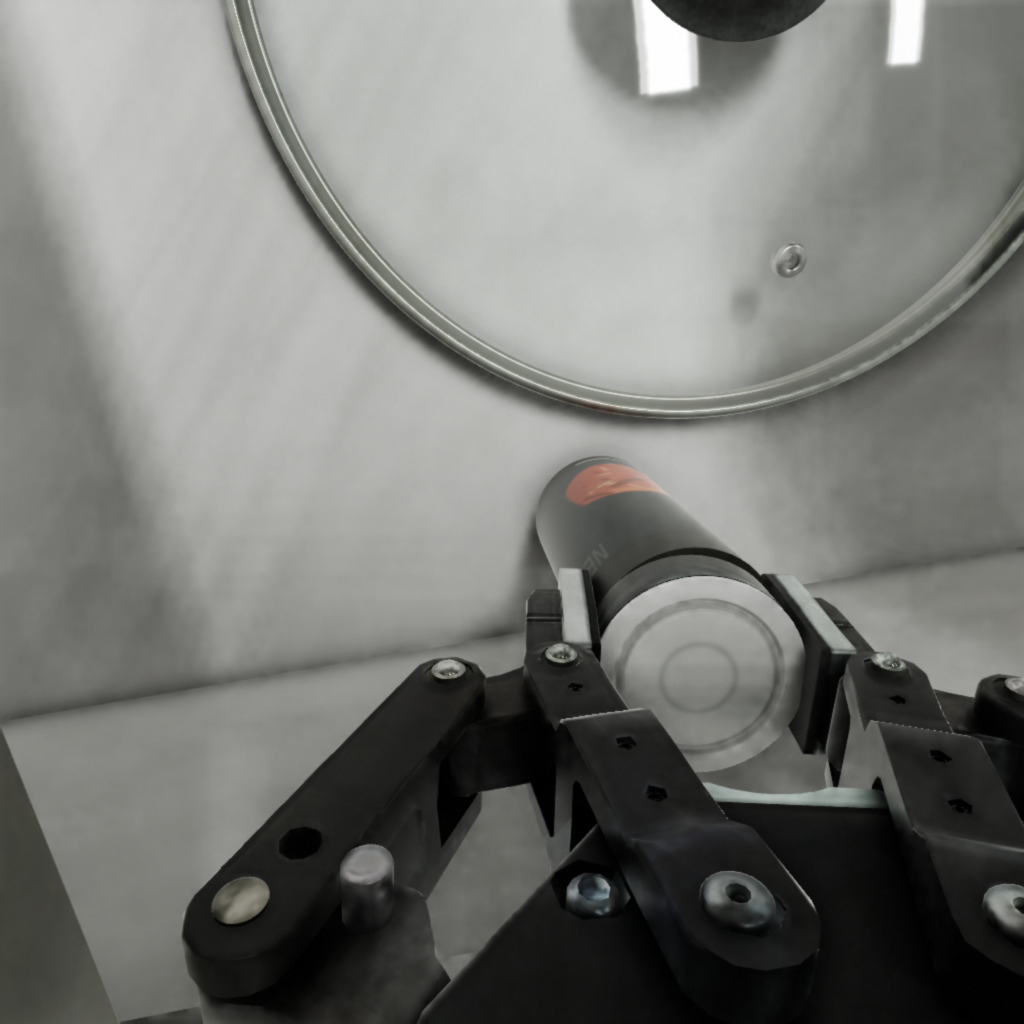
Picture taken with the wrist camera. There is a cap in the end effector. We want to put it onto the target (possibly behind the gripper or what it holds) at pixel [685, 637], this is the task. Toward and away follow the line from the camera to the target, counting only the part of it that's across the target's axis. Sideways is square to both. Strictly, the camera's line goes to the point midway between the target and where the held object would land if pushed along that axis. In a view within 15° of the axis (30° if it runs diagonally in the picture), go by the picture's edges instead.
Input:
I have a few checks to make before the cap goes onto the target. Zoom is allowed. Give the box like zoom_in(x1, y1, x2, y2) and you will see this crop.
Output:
zoom_in(480, 490, 820, 830)
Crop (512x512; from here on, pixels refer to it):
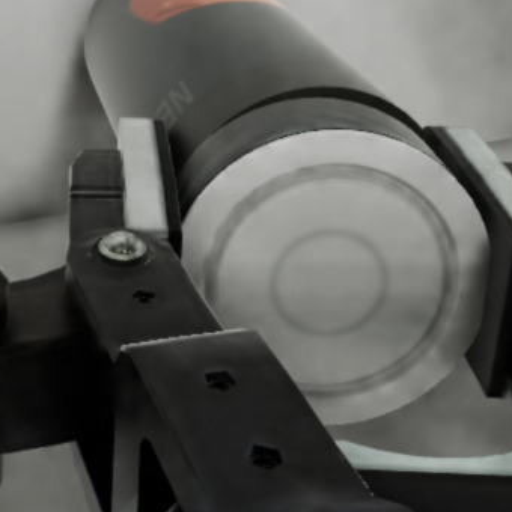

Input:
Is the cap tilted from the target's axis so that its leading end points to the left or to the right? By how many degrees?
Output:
5 degrees right

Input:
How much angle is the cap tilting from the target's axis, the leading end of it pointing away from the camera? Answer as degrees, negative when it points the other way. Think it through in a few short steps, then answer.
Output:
If it were straight, the cap would be seen about 33° from end-on
It's seen about 28° from end-on
Its rear end leans 33 - 28 = 5° nearer to the camera, so its leading end points further from the camera
So: 5
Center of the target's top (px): (309, 222)
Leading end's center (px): (308, 239)
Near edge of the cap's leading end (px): (226, 123)
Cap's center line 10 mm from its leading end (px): (324, 273)
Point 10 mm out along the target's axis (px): (335, 257)
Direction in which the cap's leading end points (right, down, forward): [0.02, -0.25, 0.97]
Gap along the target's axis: 4.2 mm
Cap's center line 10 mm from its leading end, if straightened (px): (334, 275)
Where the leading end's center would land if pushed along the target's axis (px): (298, 224)
